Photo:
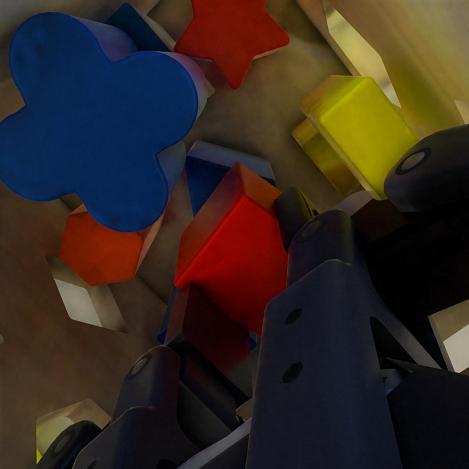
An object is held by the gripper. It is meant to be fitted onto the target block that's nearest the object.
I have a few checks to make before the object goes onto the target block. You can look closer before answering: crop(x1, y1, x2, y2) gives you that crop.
crop(100, 100, 350, 350)
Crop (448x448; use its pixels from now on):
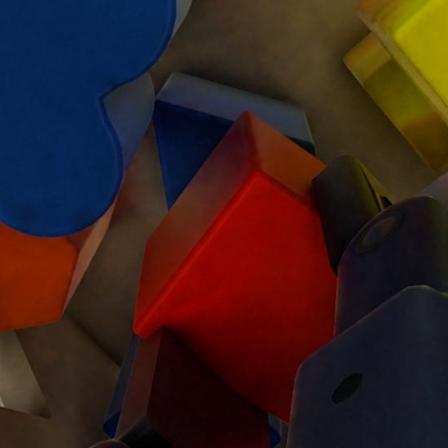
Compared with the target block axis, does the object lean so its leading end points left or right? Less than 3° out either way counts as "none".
none
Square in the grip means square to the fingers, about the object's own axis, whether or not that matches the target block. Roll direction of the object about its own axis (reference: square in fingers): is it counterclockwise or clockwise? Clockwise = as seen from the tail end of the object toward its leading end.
Counterclockwise
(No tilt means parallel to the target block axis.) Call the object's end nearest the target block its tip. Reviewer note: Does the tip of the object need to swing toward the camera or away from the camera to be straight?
The tip needs to swing 2° away from the camera.
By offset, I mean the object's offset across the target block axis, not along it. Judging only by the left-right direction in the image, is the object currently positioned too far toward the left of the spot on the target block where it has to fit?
No
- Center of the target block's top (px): (247, 205)
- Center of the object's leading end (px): (266, 226)
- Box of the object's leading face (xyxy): [144, 105, 390, 337]
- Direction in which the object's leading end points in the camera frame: [0.02, -0.34, 0.94]
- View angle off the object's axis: 19°
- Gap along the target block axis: 13 mm
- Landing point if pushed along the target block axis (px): (265, 205)
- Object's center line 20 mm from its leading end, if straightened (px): (267, 267)
